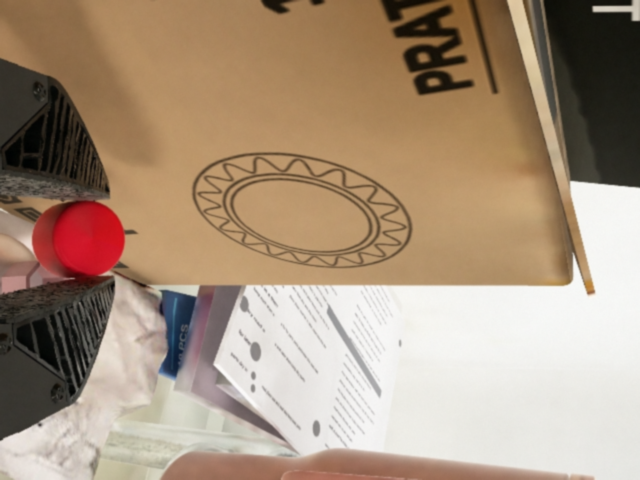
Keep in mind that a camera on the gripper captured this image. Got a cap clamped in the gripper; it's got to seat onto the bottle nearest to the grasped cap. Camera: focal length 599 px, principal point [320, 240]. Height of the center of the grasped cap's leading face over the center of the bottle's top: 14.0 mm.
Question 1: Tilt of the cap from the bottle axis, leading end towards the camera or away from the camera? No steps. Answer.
Away
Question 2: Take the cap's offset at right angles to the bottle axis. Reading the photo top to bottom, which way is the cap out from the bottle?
Toward the top
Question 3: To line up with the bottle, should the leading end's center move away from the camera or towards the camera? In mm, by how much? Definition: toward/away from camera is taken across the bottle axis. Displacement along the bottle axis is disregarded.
4 mm away
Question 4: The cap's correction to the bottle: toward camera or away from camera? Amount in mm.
Away from camera, 4 mm.
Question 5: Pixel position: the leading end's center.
[68, 240]
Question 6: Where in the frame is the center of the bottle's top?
[49, 286]
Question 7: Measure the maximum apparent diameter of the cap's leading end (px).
75
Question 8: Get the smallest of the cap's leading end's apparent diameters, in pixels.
72
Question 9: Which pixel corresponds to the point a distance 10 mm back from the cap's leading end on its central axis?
[83, 239]
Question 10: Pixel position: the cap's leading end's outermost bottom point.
[69, 278]
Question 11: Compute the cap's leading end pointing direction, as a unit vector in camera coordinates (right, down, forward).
[-0.75, 0.04, 0.66]
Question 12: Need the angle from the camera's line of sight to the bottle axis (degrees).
40
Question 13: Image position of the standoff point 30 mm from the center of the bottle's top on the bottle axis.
[117, 284]
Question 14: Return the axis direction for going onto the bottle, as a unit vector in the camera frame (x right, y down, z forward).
[-0.90, 0.06, 0.43]
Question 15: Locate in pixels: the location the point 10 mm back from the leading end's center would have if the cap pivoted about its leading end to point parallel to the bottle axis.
[91, 238]
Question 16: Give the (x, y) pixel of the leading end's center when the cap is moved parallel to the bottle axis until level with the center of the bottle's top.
[37, 242]
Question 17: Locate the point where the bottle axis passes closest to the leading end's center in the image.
[80, 285]
